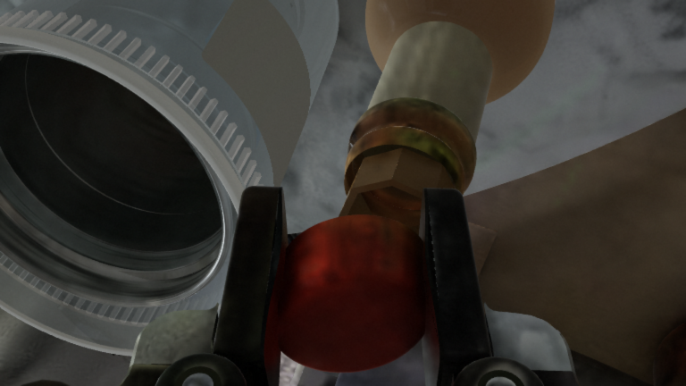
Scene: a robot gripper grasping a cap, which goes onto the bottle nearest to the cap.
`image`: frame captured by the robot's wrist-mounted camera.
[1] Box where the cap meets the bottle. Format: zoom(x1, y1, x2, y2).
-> zoom(220, 90, 510, 380)
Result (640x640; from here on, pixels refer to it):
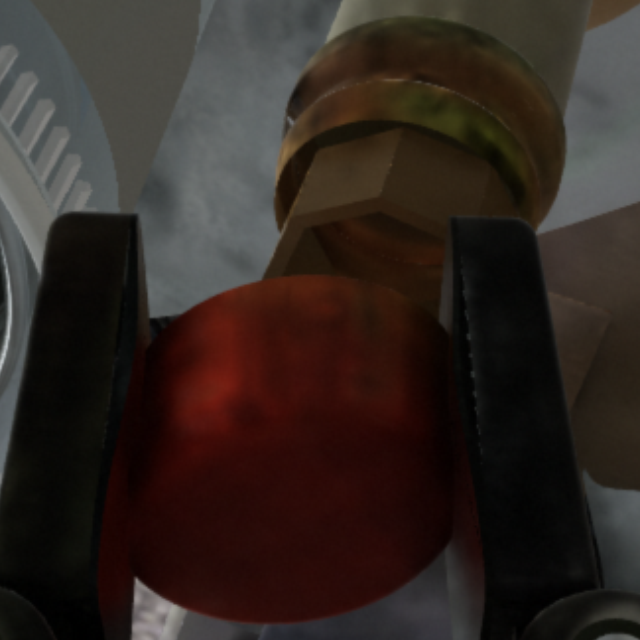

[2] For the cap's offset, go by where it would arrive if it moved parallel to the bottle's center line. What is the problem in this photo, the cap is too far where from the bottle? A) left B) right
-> A

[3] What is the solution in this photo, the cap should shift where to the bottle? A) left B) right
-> B

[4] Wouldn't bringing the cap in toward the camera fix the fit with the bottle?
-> No

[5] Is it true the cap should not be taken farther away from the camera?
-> No

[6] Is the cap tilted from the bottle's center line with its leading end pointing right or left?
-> Left

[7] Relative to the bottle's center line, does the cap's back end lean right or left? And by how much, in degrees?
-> Right, 15°

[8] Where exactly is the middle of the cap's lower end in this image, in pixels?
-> (293, 392)

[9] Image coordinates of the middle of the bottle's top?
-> (383, 297)

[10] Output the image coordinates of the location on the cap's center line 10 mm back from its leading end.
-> (296, 490)

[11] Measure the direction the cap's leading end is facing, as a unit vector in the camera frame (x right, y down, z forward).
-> [-0.01, -0.64, 0.77]

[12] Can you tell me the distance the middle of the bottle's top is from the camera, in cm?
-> 15.3 cm

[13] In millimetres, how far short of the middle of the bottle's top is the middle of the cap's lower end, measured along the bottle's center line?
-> 15.8 mm

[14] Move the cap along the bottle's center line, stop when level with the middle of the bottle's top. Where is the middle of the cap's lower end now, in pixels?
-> (340, 262)
